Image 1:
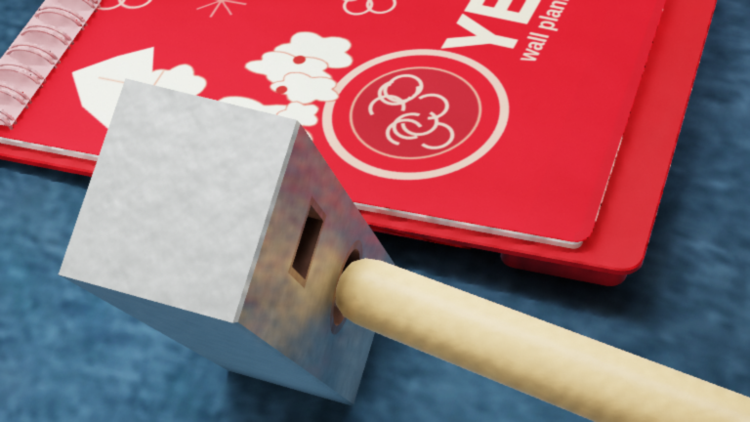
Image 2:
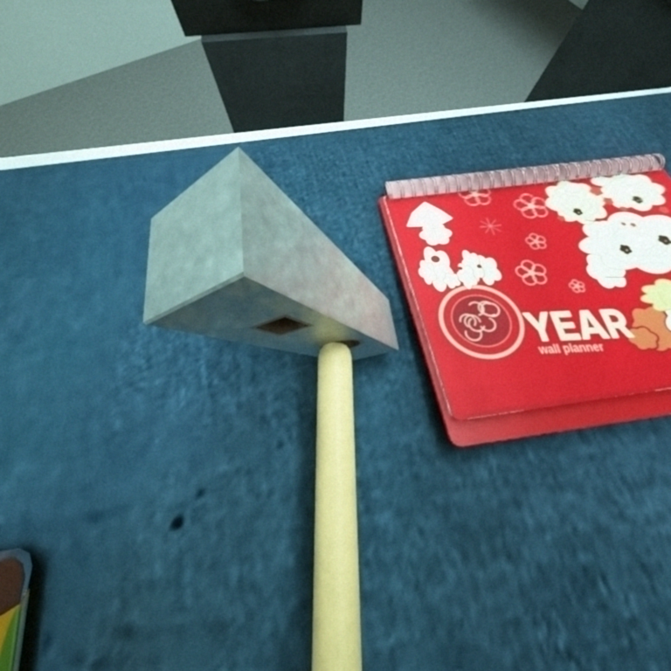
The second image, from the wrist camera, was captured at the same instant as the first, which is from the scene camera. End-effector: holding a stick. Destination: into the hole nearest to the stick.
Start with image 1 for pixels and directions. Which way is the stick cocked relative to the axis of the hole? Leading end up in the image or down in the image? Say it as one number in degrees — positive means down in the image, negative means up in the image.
-6
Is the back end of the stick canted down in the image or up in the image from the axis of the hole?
down
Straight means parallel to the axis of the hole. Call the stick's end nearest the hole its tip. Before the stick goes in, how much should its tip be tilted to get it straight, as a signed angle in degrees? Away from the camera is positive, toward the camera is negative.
-4°
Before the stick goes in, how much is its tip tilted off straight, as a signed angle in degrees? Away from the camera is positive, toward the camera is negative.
+4°
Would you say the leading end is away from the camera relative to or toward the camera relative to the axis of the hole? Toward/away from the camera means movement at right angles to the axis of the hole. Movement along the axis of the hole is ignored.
toward
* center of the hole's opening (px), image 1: (346, 287)
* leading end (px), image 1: (340, 281)
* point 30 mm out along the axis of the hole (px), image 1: (493, 326)
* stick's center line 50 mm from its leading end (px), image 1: (584, 376)
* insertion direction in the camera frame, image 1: [-0.95, -0.24, 0.21]
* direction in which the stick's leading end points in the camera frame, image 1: [-0.90, -0.33, 0.29]
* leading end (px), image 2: (334, 343)
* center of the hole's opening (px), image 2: (342, 345)
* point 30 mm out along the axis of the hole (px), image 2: (353, 418)
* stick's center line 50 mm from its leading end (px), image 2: (335, 481)
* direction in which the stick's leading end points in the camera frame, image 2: [-0.01, -0.96, 0.27]
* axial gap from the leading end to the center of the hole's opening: 0.1 mm
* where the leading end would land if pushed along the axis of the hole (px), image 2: (334, 343)
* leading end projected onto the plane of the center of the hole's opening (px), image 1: (340, 281)
